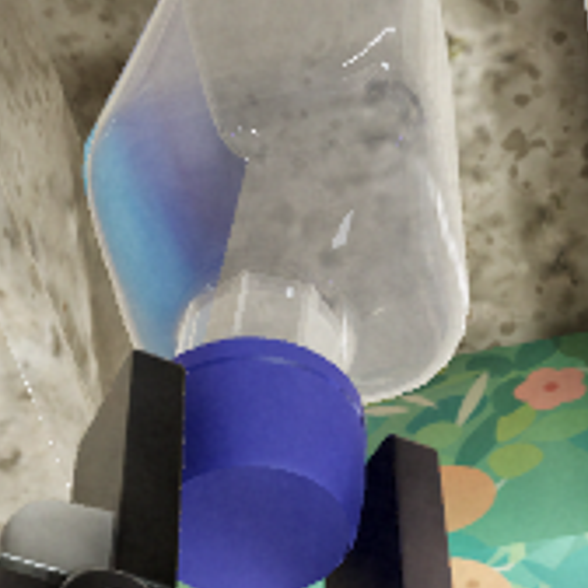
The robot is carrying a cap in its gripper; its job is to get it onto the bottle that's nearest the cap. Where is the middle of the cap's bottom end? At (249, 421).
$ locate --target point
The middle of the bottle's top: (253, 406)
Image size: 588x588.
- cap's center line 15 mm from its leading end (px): (249, 499)
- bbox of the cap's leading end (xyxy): [134, 332, 364, 501]
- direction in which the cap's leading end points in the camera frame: [-0.01, -0.69, 0.72]
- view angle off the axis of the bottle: 33°
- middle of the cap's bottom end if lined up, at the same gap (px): (248, 435)
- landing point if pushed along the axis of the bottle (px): (254, 393)
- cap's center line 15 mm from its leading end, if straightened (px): (238, 485)
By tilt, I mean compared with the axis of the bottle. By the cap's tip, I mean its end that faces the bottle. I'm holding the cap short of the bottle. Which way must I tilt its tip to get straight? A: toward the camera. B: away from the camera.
B
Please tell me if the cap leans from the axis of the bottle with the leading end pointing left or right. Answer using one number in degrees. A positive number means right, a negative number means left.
-7
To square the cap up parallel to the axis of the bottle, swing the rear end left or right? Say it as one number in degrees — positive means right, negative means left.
-7
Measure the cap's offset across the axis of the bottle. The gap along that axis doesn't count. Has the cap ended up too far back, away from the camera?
No
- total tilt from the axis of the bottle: 11°
